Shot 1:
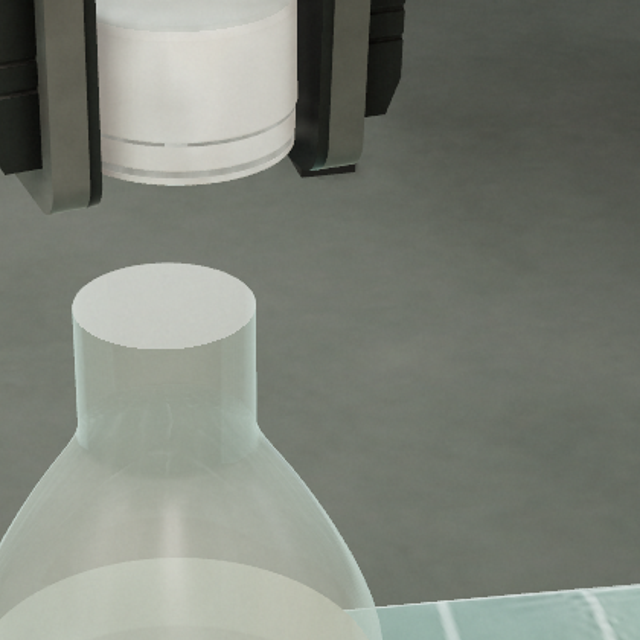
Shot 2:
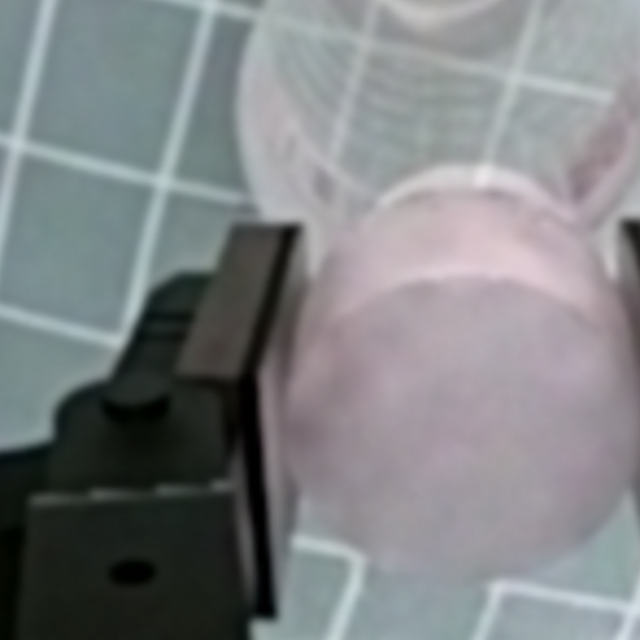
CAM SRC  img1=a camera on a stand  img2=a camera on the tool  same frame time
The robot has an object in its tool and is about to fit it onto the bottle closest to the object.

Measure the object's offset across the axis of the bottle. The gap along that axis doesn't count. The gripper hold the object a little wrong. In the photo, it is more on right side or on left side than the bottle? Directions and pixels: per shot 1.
Right side
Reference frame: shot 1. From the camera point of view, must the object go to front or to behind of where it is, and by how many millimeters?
To behind, 4.3 mm
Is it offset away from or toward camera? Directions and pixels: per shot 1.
Toward
